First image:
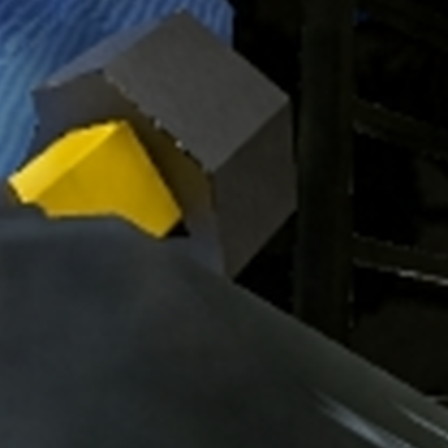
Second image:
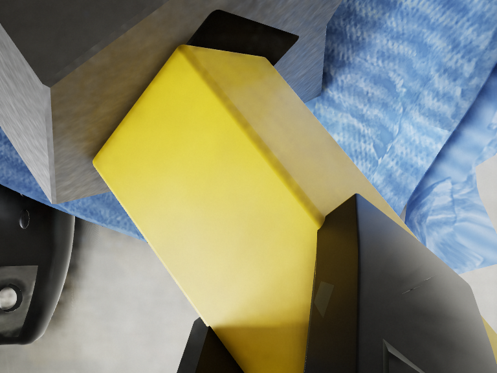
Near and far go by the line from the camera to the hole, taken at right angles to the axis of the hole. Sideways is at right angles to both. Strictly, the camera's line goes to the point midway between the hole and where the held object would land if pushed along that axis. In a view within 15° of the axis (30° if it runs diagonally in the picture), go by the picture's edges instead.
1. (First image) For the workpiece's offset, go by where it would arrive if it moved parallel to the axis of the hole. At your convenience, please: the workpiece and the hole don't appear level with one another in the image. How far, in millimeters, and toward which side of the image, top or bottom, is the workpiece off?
Toward the top, 1.6 mm

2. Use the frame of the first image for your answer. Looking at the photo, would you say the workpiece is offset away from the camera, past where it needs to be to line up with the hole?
No
